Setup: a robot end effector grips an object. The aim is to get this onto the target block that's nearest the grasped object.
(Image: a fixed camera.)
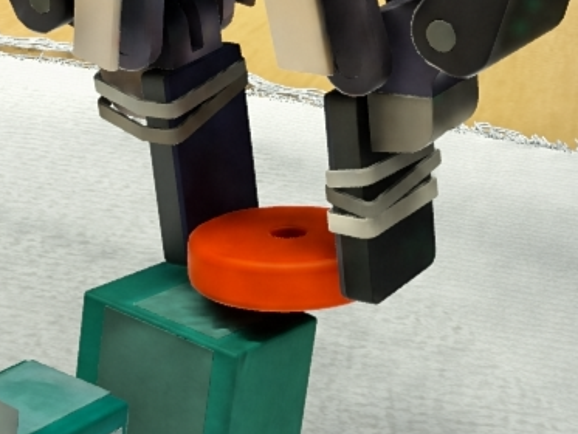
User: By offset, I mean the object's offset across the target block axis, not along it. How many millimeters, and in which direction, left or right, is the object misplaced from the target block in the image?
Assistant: 15.1 mm, right

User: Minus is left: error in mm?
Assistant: 15.1 mm

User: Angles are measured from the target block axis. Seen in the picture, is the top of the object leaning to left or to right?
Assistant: left

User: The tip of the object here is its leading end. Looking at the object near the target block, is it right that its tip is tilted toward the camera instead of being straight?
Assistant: Yes

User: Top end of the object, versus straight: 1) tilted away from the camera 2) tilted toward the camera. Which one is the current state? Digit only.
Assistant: 1
